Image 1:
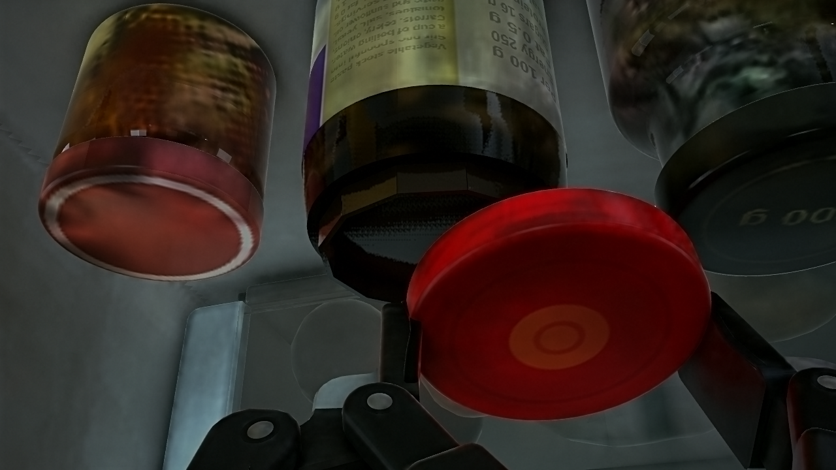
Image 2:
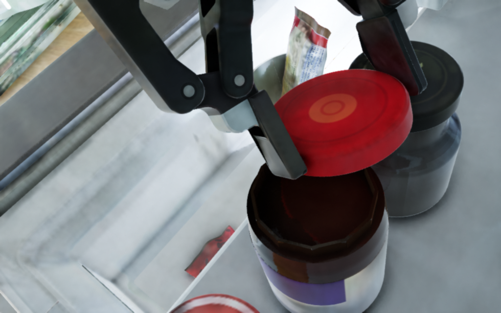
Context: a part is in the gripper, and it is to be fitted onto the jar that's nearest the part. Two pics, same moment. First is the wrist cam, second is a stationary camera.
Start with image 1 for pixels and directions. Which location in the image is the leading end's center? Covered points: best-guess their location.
[550, 299]
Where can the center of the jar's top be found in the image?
[436, 258]
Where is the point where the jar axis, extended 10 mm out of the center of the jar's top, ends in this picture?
[438, 294]
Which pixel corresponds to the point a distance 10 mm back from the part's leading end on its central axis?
[558, 334]
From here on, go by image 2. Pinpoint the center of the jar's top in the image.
[312, 190]
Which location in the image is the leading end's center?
[337, 127]
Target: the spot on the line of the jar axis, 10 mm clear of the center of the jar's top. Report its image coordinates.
[310, 178]
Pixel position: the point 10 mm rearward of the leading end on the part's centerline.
[332, 109]
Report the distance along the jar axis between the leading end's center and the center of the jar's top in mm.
16 mm
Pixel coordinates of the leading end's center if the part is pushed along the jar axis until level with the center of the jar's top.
[338, 149]
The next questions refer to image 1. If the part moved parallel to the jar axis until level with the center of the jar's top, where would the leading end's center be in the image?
[542, 236]
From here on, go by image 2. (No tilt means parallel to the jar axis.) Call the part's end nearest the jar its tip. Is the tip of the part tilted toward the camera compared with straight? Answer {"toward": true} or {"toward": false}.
{"toward": true}
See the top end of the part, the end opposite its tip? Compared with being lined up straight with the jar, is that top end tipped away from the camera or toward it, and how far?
Away from the camera, 13.0 degrees.
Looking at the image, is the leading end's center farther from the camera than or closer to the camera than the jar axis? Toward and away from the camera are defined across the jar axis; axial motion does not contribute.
farther
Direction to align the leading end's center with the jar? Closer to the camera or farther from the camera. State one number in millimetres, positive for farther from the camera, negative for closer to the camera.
-22
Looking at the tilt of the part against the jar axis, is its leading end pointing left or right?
right
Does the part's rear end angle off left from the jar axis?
yes
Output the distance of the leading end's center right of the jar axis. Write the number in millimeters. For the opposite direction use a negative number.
14
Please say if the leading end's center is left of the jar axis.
no
